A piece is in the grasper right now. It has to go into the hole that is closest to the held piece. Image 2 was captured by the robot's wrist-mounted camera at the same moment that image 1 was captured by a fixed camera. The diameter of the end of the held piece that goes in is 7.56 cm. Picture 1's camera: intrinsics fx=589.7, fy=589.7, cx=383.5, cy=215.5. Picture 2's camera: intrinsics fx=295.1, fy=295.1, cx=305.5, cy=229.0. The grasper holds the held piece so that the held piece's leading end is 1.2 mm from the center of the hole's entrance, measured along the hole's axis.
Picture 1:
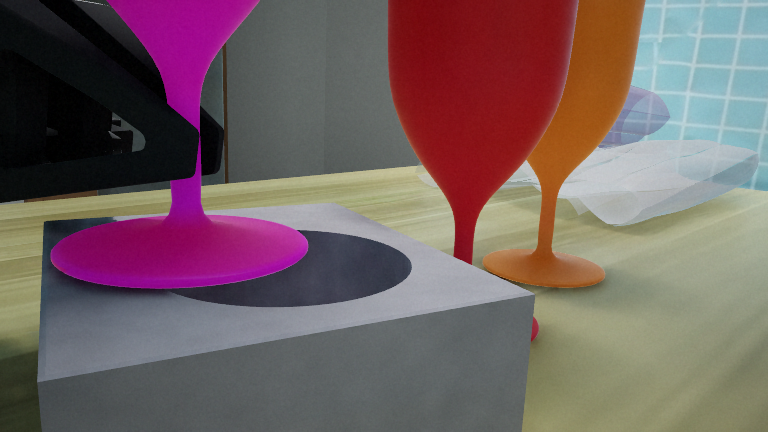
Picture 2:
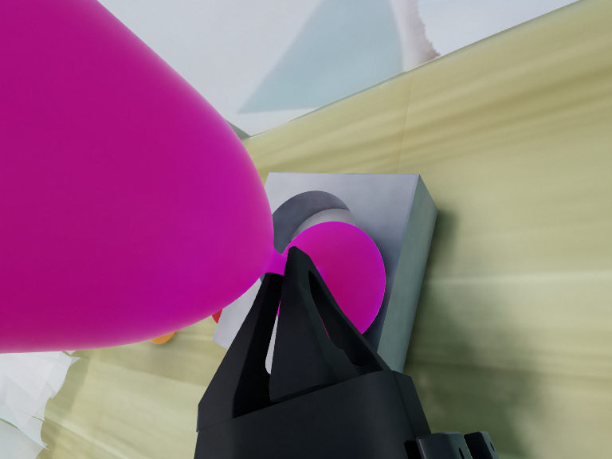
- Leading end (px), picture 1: (187, 248)
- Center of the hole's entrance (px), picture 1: (284, 260)
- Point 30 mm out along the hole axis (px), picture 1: (284, 164)
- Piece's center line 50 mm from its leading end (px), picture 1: (183, 87)
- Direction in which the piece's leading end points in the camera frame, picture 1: [-0.04, 0.98, 0.22]
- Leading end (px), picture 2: (324, 281)
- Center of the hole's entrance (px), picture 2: (301, 245)
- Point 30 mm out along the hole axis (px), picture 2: (273, 231)
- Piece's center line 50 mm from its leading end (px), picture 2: (271, 261)
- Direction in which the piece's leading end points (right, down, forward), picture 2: [0.54, 0.32, 0.78]
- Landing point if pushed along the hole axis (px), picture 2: (325, 281)
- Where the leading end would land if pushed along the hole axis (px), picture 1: (187, 252)

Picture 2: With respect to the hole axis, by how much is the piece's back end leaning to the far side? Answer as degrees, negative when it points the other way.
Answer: 0.2

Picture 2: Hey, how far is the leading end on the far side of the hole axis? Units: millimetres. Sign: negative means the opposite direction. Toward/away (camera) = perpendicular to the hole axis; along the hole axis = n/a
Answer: -27.7

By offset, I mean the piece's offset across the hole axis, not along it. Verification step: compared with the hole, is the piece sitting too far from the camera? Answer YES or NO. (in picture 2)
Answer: NO

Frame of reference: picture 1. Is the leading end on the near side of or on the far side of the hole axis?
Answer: Far side

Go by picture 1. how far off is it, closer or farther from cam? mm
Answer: farther, 11.9 mm
